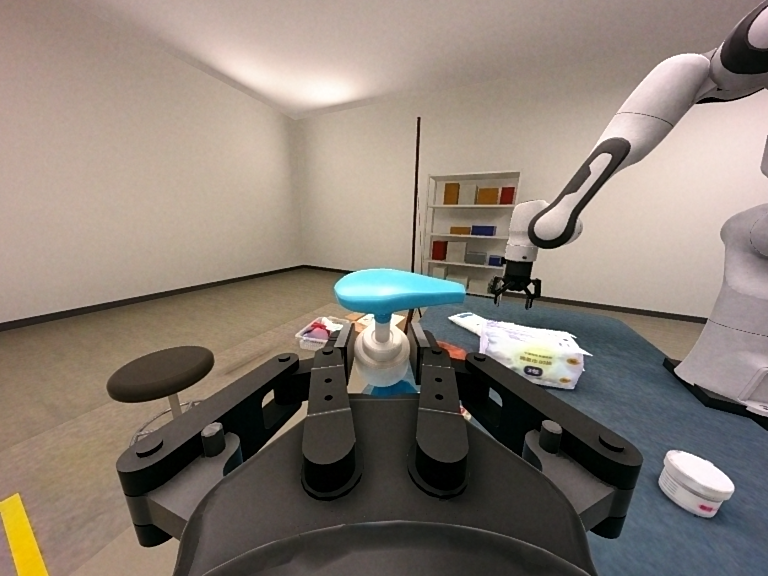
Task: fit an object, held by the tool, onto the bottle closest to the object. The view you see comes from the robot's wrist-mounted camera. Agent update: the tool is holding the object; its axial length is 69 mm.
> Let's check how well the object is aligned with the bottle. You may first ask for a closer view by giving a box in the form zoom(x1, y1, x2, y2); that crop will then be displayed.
zoom(240, 210, 470, 440)
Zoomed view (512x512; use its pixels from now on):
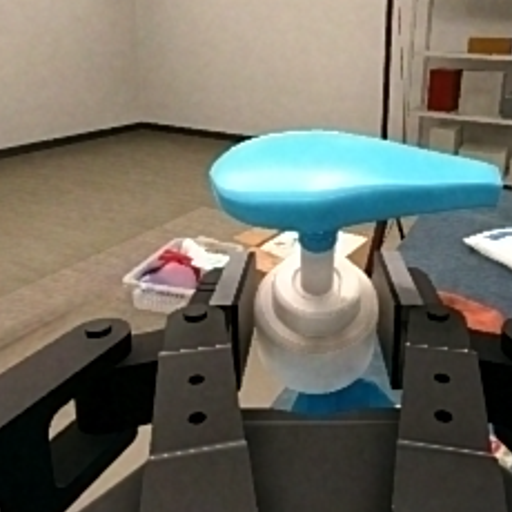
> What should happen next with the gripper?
Tilt the object's back end 24 degrees away from the viewer, pivoting on its lower end. Move the object 9 mm to the right and 13 mm toward the viewer. Then push it straight on.
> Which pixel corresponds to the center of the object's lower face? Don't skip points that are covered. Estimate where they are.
(315, 337)
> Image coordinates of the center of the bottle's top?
(343, 407)
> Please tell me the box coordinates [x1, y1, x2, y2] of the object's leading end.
[257, 290, 374, 393]
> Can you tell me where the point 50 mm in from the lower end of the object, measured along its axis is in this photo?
(318, 218)
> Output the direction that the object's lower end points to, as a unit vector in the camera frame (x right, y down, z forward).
[-0.02, 0.77, 0.64]
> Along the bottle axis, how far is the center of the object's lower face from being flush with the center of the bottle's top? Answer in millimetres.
13 mm
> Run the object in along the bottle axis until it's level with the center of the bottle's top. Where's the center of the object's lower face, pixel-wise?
(314, 375)
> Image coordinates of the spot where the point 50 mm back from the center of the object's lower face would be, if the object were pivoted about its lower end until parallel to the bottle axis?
(320, 178)
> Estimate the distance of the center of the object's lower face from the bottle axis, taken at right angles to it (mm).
16 mm
